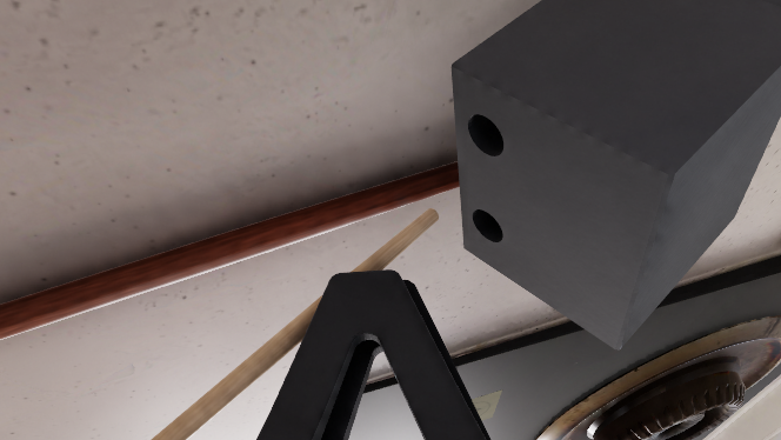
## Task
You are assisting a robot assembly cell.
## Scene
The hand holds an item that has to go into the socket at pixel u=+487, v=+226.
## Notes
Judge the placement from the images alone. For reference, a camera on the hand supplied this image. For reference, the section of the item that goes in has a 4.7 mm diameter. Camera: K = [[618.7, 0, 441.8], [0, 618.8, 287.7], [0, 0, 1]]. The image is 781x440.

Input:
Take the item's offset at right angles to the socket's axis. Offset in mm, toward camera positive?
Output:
-6.2 mm
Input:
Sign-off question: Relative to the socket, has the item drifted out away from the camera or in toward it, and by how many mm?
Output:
Out away from the camera, 6.2 mm
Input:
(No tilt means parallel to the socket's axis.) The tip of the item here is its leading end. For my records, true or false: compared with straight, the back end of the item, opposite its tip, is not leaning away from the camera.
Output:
False
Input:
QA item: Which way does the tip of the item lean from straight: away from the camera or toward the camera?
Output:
The tip leans 8° toward the camera.
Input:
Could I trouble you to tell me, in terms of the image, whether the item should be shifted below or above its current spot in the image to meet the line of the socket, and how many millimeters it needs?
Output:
Below, 10.0 mm
